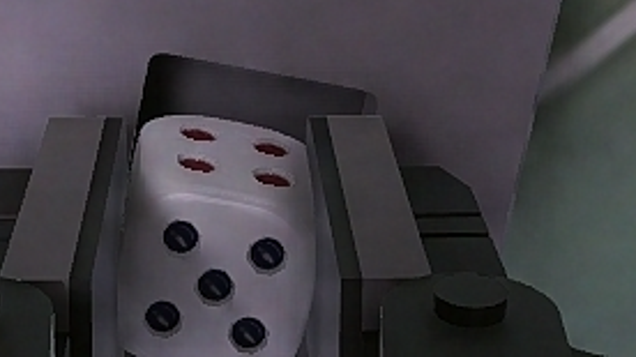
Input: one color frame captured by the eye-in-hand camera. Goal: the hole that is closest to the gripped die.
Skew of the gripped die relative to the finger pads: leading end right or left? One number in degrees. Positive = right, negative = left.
0.2
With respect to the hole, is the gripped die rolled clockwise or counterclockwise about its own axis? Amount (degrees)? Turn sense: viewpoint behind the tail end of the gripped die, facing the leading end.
Clockwise, 1.4 deg
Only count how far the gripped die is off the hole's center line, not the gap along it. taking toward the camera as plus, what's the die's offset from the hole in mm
-1.7 mm
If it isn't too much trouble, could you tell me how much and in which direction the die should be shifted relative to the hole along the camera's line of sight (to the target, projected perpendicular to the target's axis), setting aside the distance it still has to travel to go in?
1.7 mm toward the camera
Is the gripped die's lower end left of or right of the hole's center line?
Left
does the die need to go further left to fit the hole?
no
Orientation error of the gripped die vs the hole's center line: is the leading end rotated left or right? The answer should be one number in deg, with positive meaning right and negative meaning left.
-1.2
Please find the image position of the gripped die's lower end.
(215, 201)
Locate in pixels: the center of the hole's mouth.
(243, 181)
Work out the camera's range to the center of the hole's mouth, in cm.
16.8 cm
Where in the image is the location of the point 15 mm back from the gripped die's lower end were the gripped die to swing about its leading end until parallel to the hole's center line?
(211, 266)
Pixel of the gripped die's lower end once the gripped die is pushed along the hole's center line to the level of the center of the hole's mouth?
(216, 196)
